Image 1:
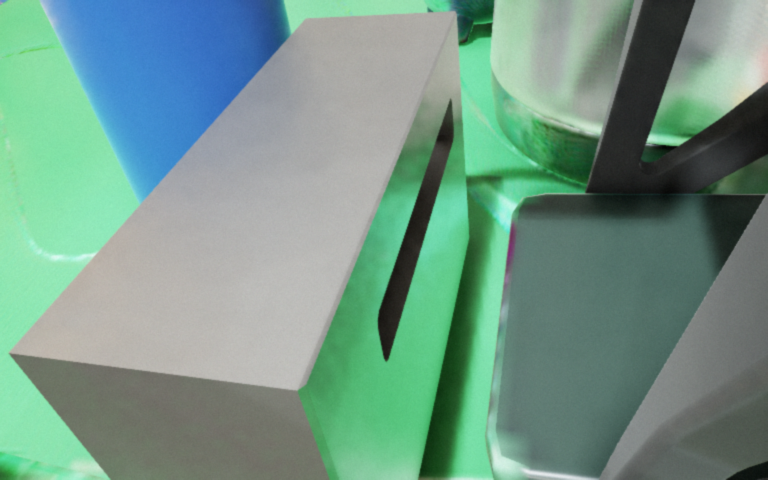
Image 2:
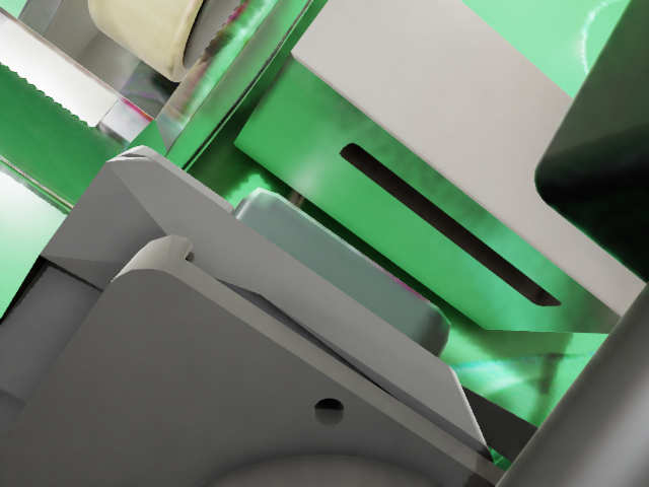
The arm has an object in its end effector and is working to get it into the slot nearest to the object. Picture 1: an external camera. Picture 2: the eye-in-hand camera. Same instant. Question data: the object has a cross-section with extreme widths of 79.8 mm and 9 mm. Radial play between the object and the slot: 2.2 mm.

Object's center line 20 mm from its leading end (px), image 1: [597, 319]
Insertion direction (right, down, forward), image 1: [-0.96, -0.05, 0.27]
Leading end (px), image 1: [501, 313]
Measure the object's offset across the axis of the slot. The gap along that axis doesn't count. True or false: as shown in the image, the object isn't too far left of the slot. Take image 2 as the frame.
False
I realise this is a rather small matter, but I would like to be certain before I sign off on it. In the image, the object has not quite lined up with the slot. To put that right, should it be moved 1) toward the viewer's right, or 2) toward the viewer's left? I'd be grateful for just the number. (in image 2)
1
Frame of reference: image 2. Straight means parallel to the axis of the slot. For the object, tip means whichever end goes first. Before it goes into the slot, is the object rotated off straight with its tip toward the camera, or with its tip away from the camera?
It's rotated with its tip away from the camera.
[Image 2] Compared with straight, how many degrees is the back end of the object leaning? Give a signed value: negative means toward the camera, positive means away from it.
-2°
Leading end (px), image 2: [358, 253]
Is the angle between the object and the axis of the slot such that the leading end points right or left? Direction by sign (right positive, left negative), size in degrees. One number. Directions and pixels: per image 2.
-1
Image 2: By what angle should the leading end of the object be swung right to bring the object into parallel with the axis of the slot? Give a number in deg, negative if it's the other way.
1
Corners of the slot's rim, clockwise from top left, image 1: [451, 94], [454, 136], [385, 368], [375, 319]
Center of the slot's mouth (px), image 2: [452, 230]
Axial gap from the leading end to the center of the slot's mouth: 18.9 mm
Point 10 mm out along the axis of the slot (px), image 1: [468, 207]
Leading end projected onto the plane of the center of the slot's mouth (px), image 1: [416, 306]
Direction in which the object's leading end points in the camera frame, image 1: [-0.96, -0.02, 0.28]
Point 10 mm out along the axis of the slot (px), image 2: [437, 257]
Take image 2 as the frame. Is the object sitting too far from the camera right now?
Yes
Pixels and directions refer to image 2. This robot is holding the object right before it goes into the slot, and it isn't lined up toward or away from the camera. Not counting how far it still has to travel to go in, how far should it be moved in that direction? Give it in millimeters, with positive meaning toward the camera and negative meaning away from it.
+9.5 mm
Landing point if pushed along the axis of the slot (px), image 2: [387, 206]
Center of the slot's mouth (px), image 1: [424, 205]
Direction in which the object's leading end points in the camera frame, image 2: [0.50, -0.81, 0.30]
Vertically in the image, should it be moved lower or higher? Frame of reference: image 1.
Higher
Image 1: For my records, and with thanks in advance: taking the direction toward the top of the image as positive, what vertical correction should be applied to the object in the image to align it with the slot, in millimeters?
+23.3 mm
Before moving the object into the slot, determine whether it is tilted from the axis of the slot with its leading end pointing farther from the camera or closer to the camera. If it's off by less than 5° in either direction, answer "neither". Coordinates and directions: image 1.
neither
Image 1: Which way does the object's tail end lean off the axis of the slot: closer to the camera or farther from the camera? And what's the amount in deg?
1° closer
